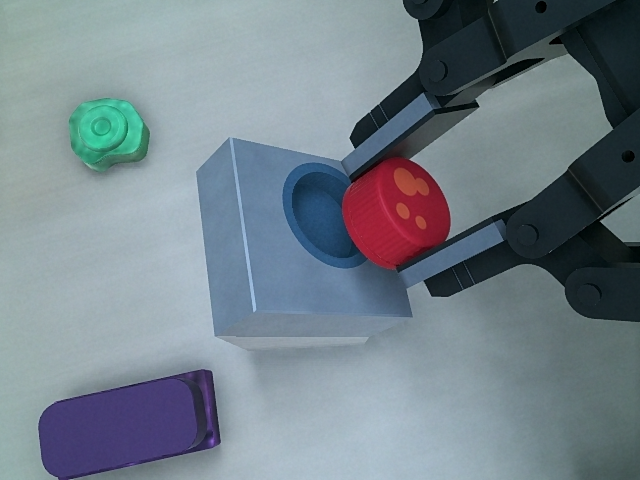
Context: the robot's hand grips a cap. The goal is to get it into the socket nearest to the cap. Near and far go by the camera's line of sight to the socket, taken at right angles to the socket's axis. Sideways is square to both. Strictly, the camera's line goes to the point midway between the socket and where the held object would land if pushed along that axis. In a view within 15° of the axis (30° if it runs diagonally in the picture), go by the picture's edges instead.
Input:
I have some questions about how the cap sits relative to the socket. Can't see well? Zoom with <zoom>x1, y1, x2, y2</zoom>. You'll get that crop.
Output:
<zoom>160, 140, 460, 440</zoom>
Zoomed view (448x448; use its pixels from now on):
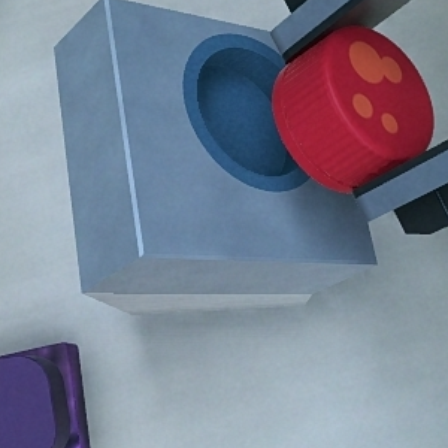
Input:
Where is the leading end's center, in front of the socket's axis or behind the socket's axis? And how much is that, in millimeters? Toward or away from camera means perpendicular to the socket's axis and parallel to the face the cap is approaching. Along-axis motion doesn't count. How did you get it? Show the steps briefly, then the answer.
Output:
Leading end at (329, 125), socket at (255, 110)
Gap along the axis ≈ 27.3 mm
Pushed straight in, it lands at (248, 176)
Its miss has a component of 42.9 px toward the viewer
Scale that way ≈ 3.12 px/mm
Offset = 42.9 / 3.12 = 13.7 mm
=> 13.7 mm in front
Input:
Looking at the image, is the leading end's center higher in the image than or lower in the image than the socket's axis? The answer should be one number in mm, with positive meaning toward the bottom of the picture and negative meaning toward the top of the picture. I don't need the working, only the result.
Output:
11.3
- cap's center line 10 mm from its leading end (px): (363, 103)
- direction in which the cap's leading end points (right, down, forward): [-0.59, 0.40, 0.70]
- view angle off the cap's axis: 51 deg
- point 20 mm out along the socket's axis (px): (311, 71)
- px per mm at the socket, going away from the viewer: 3.0
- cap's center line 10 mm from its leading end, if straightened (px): (363, 104)
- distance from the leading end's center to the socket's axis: 17.8 mm
